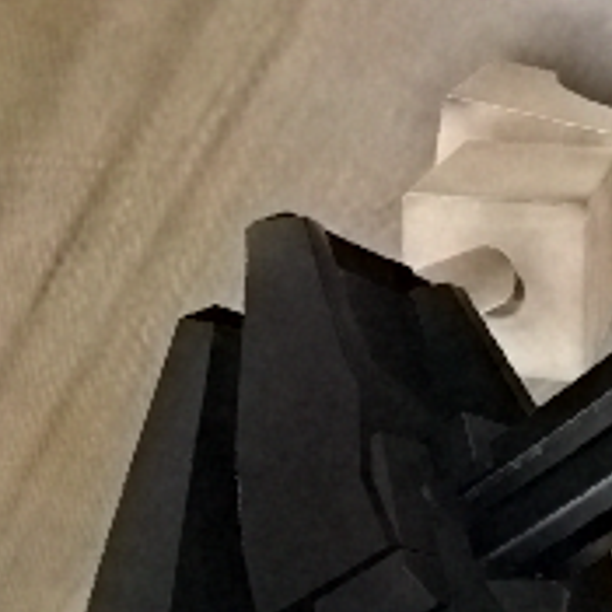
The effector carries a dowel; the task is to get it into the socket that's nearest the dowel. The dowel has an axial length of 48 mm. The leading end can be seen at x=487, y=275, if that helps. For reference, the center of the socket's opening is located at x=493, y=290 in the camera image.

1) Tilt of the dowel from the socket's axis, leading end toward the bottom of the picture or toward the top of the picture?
down
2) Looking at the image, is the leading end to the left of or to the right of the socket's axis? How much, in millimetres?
right, 1 mm
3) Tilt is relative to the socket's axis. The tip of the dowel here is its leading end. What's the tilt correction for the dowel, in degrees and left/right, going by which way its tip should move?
8° left
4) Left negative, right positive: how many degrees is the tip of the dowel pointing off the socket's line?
8°
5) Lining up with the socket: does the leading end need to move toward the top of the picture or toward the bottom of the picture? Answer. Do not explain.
down
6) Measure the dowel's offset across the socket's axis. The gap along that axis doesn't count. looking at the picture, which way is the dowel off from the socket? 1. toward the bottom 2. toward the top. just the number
2
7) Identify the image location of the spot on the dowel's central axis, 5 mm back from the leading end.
x=473, y=282
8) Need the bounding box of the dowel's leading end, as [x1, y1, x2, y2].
[459, 245, 517, 306]
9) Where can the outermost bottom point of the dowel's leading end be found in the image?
x=485, y=305
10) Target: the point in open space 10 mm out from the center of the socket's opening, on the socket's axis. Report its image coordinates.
x=473, y=317
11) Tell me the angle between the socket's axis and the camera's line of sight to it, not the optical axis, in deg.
30 degrees
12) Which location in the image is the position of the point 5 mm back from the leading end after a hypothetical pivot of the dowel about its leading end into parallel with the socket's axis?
x=477, y=289
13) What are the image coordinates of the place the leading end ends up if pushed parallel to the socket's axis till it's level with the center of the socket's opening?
x=499, y=261
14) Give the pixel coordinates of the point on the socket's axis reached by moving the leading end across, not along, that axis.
x=482, y=305
